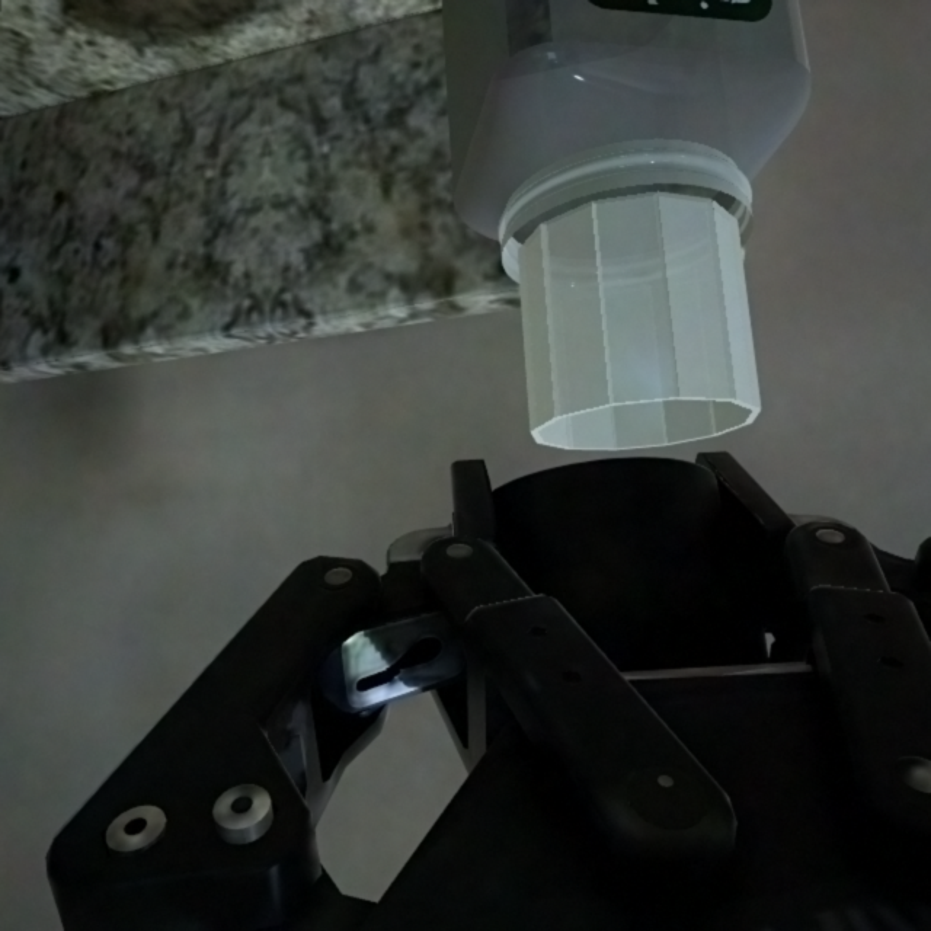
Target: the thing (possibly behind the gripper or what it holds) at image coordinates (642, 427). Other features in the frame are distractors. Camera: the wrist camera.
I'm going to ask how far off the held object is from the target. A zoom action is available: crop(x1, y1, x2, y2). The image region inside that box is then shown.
crop(370, 320, 860, 810)
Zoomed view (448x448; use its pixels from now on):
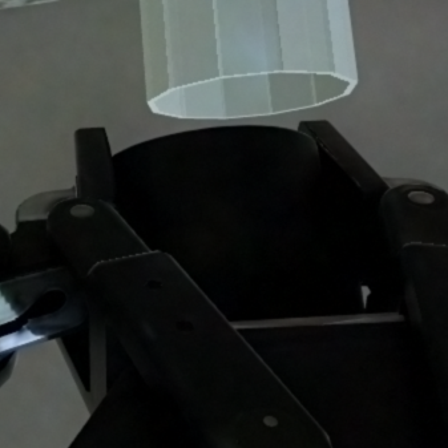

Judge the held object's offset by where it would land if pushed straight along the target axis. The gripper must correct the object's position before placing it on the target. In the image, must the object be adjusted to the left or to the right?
To the right

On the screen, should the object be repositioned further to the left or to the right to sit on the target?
It should be repositioned further to the right.
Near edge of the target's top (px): (251, 73)
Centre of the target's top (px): (249, 98)

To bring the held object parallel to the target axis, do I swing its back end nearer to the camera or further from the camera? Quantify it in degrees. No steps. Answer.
8 deg further
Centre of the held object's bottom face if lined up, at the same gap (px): (253, 146)
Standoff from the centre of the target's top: 9.8 mm
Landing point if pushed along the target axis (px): (202, 115)

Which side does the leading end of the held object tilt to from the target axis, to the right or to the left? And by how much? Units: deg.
3 deg left

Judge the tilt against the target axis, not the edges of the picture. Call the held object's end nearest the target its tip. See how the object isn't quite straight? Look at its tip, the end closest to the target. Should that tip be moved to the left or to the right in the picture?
Right

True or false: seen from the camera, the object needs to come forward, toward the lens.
True

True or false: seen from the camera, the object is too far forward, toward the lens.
False
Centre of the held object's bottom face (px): (206, 159)
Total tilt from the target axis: 8 deg
